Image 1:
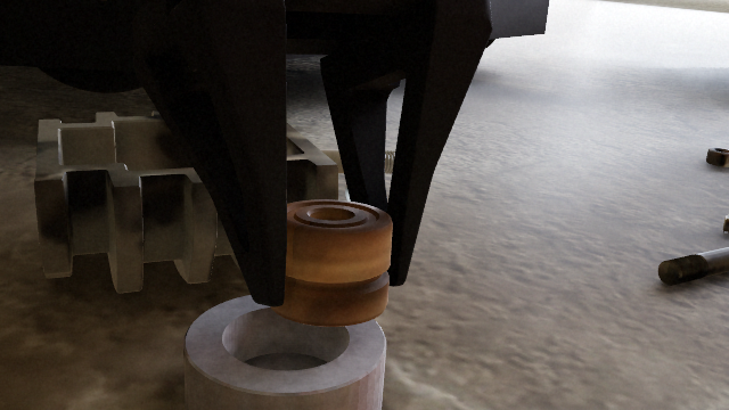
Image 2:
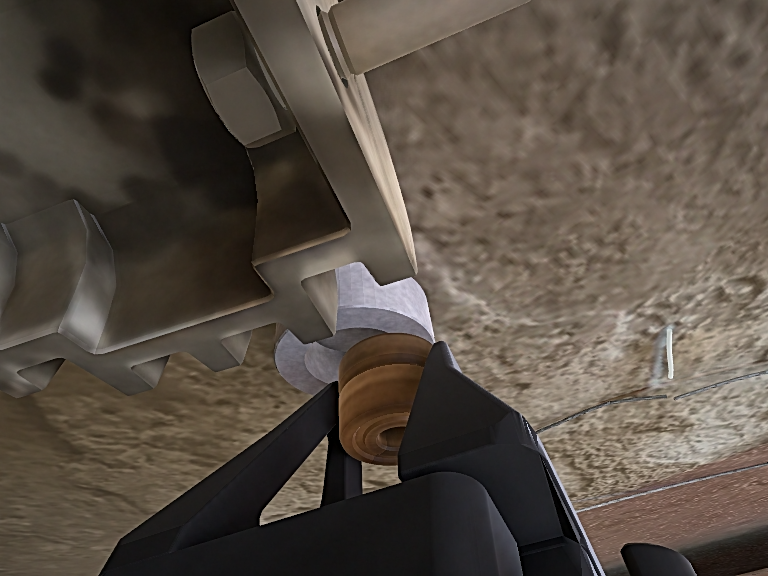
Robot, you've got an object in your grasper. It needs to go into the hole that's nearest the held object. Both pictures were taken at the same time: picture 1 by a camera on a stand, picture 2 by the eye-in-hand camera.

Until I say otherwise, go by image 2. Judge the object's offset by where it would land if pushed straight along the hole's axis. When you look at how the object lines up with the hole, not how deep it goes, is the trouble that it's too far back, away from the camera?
No
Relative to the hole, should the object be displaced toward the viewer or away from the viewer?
Away from the viewer
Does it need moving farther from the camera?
Yes.
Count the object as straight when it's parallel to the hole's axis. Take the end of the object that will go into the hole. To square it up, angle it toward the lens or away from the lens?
Toward the lens
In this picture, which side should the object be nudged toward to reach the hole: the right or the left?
It should be nudged toward the left.
